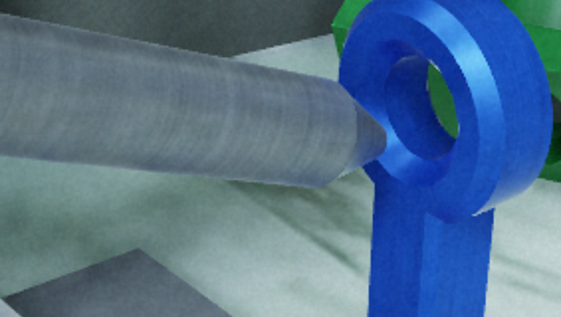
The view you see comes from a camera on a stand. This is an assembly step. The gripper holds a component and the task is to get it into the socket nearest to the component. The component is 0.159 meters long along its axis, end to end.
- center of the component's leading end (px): [375, 141]
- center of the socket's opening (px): [404, 113]
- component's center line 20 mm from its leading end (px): [241, 121]
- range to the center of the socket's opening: 14.7 cm
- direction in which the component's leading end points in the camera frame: [0.57, 0.14, 0.81]
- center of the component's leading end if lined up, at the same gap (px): [378, 122]
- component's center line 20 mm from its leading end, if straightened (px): [228, 192]
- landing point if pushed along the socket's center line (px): [401, 132]
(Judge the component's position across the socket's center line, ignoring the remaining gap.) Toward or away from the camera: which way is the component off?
Away from the camera
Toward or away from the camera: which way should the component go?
Toward the camera
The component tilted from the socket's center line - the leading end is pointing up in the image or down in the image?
down
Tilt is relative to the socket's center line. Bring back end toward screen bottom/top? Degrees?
Toward screen bottom, 18.9°
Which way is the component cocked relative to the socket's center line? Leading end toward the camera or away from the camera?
away
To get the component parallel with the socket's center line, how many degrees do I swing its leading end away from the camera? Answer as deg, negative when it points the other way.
-12.9
